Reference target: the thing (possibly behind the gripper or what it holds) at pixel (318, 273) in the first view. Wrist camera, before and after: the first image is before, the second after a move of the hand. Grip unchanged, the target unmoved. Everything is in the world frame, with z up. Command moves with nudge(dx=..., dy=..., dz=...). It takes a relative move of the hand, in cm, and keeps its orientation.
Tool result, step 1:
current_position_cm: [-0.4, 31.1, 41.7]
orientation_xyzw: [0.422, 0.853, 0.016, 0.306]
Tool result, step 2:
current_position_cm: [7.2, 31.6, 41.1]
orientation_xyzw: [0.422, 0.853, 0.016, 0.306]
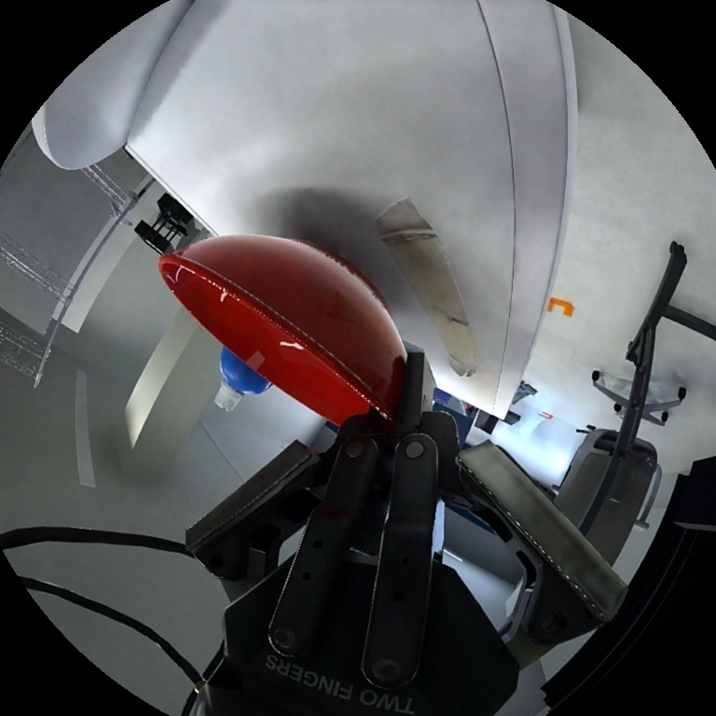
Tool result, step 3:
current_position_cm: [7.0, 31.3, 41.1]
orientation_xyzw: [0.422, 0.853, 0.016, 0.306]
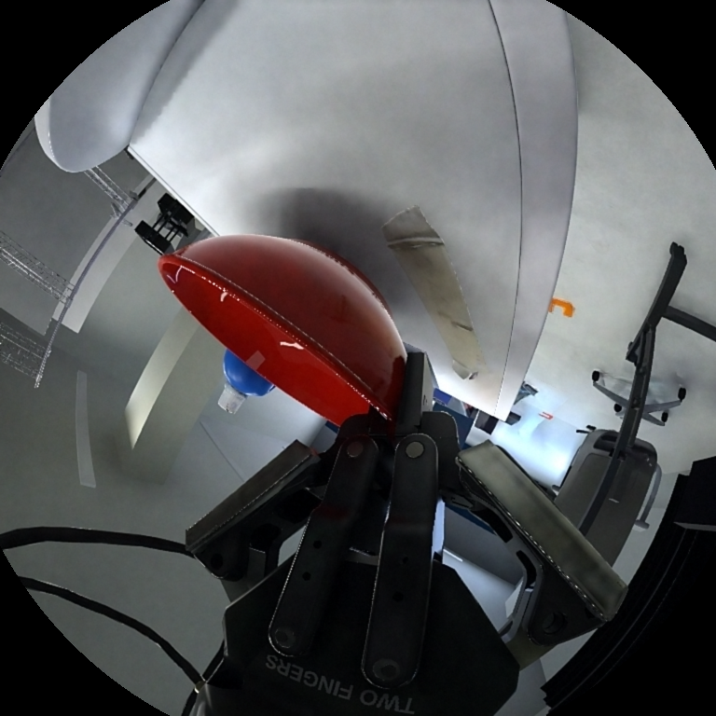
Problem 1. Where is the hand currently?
[7.0, 31.3, 41.1]
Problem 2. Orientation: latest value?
[0.422, 0.853, 0.016, 0.306]
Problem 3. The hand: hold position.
nudge(dx=0.0, dy=0.0, dz=0.0)
